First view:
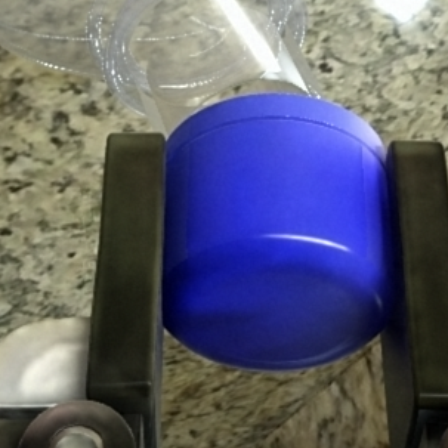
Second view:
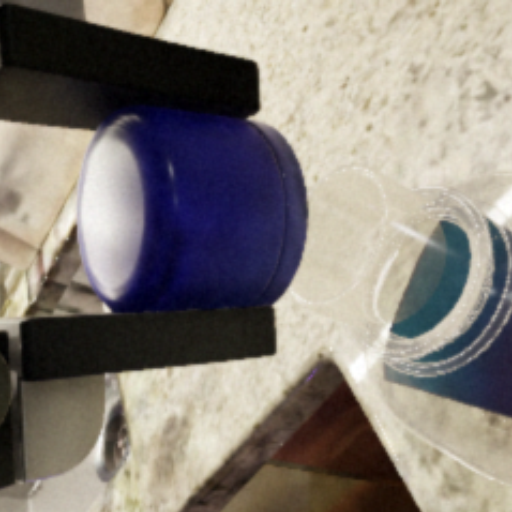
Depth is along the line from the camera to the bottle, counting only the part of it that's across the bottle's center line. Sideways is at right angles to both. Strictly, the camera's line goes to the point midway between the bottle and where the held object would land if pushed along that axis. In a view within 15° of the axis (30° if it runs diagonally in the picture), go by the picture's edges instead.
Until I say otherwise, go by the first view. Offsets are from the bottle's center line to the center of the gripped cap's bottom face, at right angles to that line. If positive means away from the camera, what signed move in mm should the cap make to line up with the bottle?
+6.9 mm
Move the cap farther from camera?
Yes
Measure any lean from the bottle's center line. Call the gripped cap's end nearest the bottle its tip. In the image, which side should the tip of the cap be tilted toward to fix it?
Left
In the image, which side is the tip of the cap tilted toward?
Right
